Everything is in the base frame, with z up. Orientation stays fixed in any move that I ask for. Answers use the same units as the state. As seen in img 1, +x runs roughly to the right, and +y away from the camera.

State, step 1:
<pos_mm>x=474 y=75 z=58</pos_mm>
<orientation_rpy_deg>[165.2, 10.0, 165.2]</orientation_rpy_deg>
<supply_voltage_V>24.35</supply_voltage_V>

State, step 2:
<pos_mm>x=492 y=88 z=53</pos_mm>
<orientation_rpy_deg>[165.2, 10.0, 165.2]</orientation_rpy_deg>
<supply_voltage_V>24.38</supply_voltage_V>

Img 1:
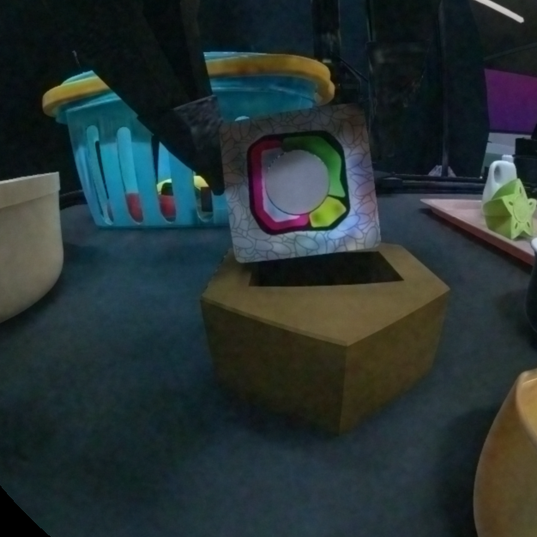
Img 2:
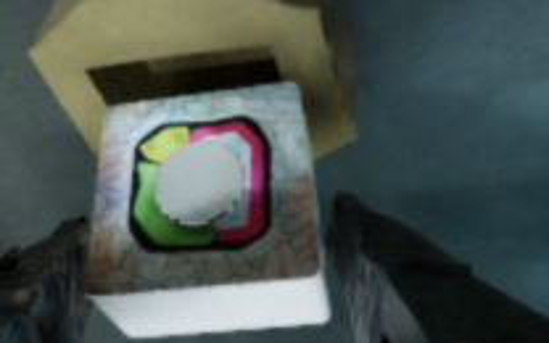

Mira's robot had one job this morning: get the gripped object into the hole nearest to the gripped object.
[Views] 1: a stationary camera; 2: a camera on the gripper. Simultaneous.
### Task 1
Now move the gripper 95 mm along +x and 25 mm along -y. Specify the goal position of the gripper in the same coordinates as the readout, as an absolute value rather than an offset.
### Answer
x=587 y=63 z=53
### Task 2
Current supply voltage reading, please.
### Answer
24.38 V
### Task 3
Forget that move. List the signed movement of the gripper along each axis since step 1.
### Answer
x=18 y=13 z=-5
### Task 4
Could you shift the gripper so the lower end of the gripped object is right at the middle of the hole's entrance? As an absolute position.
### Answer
x=496 y=84 z=49
